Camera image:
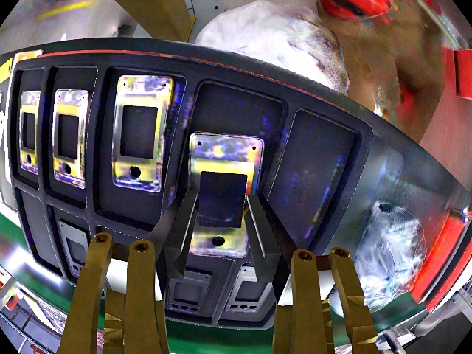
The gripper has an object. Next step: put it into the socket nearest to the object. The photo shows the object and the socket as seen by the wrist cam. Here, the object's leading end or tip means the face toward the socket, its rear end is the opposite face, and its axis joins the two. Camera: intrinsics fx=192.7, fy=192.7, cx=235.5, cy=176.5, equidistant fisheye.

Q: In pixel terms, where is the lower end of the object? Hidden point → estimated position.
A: [221, 201]
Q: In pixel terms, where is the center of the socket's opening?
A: [222, 176]
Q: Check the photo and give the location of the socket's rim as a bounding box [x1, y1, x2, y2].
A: [166, 75, 291, 252]
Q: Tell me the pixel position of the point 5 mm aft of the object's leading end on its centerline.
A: [221, 203]
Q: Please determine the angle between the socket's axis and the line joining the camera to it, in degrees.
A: 18
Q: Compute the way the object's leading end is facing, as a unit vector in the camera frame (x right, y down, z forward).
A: [-0.06, -0.30, 0.95]
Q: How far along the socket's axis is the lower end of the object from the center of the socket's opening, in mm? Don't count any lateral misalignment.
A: Unclear from this far: about 9 to 26 mm. A closer look would help.
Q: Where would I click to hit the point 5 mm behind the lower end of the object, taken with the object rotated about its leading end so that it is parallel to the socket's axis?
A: [221, 203]
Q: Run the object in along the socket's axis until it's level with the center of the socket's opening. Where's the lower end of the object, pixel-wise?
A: [221, 191]
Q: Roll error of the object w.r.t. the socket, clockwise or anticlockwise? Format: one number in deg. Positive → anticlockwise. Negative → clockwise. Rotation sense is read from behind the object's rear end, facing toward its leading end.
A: 9
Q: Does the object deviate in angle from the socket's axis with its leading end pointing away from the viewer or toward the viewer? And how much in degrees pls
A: 1° away
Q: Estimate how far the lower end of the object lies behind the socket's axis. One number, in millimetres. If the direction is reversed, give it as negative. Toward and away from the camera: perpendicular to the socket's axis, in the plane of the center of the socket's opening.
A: 14
